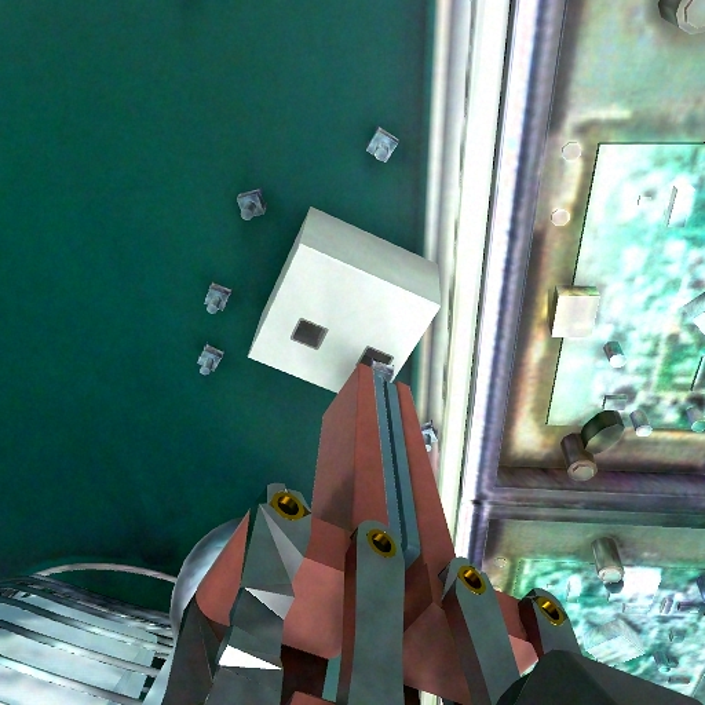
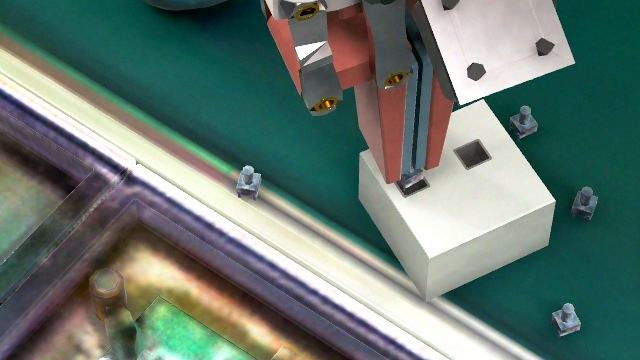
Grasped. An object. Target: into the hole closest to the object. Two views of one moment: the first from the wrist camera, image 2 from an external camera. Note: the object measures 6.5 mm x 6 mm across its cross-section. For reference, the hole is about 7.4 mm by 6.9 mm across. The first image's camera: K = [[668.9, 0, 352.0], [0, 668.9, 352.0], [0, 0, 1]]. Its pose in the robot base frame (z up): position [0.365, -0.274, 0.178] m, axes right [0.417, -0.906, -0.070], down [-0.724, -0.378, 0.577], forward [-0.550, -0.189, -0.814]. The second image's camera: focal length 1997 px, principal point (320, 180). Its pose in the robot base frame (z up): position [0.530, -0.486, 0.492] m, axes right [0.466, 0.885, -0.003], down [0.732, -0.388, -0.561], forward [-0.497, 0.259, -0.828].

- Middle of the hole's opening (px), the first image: (374, 361)
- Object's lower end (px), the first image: (379, 367)
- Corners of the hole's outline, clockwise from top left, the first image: (368, 347), (391, 357), (381, 374), (357, 365)
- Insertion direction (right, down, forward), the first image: [0.07, -0.58, 0.81]
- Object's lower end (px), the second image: (408, 179)
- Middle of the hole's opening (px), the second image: (410, 181)
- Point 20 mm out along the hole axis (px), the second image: (413, 141)
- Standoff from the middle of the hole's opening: 3.3 mm
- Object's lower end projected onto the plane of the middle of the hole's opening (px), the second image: (408, 186)
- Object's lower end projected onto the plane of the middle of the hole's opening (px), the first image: (380, 360)
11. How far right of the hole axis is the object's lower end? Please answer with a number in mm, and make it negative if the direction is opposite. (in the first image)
+1.6
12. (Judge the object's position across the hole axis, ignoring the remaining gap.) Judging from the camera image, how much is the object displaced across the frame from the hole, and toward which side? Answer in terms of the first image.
1.6 mm toward the right
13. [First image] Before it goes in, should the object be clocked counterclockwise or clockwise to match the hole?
clockwise
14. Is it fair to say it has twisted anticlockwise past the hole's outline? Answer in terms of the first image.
Yes
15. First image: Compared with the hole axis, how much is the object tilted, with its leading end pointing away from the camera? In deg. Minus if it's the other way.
-3
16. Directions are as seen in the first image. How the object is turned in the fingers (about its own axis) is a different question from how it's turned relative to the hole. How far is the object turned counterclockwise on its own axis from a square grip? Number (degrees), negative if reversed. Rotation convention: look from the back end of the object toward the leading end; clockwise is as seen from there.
+11
